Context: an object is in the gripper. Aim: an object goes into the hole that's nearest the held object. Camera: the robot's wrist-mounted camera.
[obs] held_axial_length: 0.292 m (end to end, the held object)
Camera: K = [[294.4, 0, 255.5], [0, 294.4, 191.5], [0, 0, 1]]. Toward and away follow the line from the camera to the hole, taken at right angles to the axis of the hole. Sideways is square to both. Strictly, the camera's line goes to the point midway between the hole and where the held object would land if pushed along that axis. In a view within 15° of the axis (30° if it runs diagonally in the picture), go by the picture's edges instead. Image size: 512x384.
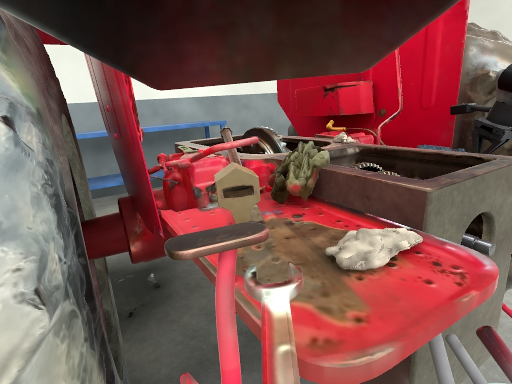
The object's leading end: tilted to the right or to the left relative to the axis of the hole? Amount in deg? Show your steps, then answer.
Leading end at (272, 266)
50 mm back along its center line: (276, 323)
If it were straight, that would be at (296, 318)
The difference has a component of 20.2 px to the left
At about 2.09 px/mm, that's 20.2 / 2.09 = 9.7 mm
Its back end leans asin(9.7 / 50) = 11° that way, so its leading end points to the right
=> right, 11°
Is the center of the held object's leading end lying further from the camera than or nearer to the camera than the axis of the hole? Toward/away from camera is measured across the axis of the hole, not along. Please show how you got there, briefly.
Leading end at (272, 266), hole at (238, 191)
Gap along the axis ≈ 203.0 mm
Pushed straight in, it lands at (236, 188)
Its miss has a component of 3.5 px nearer to the camera
Scale that way ≈ 0.74 px/mm
Offset = 3.5 / 0.74 = 4.7 mm
=> nearer
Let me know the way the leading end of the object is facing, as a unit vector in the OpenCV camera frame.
[0.02, -0.30, 0.95]
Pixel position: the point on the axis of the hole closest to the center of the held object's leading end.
(276, 271)
